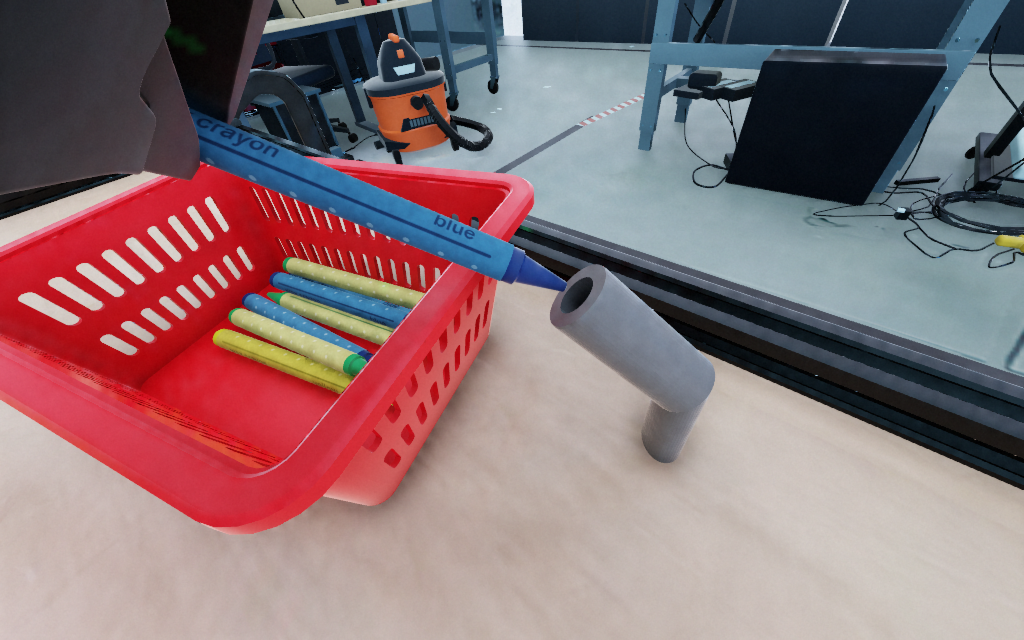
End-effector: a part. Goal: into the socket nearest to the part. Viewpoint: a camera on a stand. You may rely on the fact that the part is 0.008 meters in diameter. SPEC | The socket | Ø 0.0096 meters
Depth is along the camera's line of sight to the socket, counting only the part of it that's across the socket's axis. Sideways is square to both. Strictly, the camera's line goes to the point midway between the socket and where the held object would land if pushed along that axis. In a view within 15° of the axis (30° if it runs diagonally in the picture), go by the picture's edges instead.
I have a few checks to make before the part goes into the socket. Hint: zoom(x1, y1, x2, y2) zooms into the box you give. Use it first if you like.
zoom(390, 130, 610, 350)
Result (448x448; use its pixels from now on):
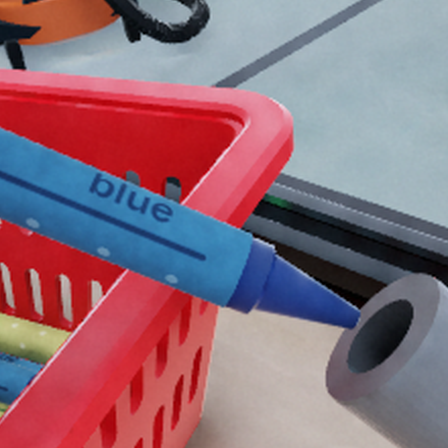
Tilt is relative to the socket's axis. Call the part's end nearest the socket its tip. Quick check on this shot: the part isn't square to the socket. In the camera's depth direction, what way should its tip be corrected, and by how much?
Away from the camera, 7.1°
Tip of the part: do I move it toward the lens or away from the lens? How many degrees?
Away from the lens, 7.1°
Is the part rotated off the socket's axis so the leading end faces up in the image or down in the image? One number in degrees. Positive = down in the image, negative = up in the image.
-16.0
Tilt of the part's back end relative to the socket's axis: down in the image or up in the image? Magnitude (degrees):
Down, 16.0°
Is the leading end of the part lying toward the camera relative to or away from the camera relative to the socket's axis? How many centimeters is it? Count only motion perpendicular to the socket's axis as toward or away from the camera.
0.0 cm
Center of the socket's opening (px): x=379, y=336
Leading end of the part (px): x=358, y=321
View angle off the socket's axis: 63.2°
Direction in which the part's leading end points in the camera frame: [0.92, 0.35, 0.20]
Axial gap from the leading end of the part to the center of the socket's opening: 0.3 cm
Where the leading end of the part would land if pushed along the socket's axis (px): x=377, y=336
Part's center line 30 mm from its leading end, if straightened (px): x=127, y=132
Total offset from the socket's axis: 0.0 cm
